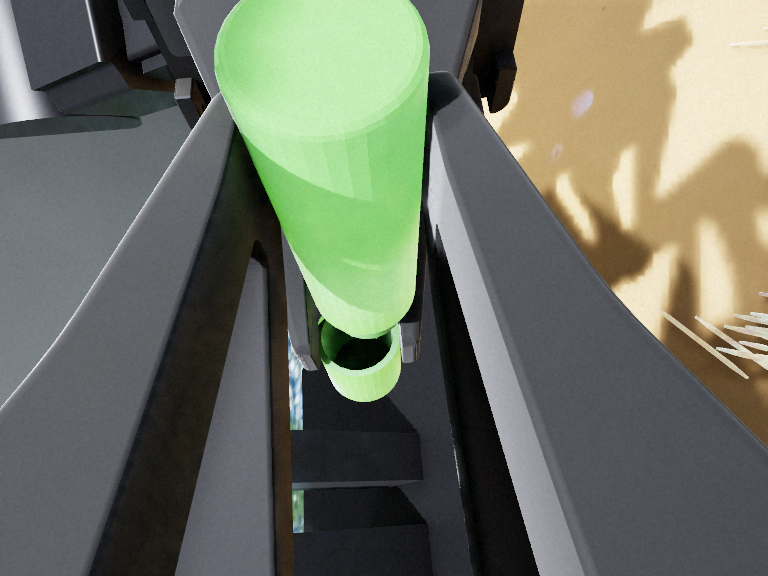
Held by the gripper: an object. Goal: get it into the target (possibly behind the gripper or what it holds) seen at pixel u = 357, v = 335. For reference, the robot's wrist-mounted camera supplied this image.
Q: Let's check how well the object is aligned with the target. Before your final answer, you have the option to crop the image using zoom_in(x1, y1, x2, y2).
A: zoom_in(120, 80, 480, 440)
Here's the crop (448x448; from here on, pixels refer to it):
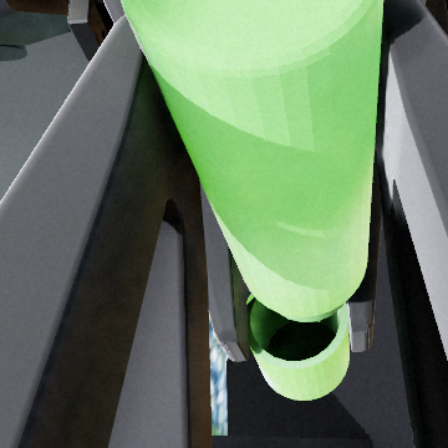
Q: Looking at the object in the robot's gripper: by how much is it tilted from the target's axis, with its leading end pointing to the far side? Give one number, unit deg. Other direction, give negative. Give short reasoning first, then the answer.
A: Leading end at (307, 278)
50 mm back along its center line: (275, 102)
If it were straight, that would be at (274, 73)
The difference has a component of 28.0 px to the near side
At about 8.43 px/mm, that's 28.0 / 8.43 = 3.3 mm
Its rear end leans asin(3.3 / 50) = 4° that way, so its leading end points to the far side
Answer: 4
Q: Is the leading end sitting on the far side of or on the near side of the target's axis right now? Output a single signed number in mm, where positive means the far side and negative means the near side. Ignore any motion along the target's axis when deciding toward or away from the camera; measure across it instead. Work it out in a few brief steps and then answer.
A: Leading end at (307, 278), target at (295, 317)
Gap along the axis ≈ 13.4 mm
Pushed straight in, it lands at (312, 307)
Its miss has a component of 6.0 px to the far side
Scale that way ≈ 5.24 px/mm
Offset = 6.0 / 5.24 = 1.1 mm
Answer: 1.1
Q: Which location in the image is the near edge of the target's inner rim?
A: (303, 360)
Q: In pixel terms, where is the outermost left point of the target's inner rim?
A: (250, 326)
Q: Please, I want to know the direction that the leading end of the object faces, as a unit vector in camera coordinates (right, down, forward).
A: [0.03, 0.36, 0.93]
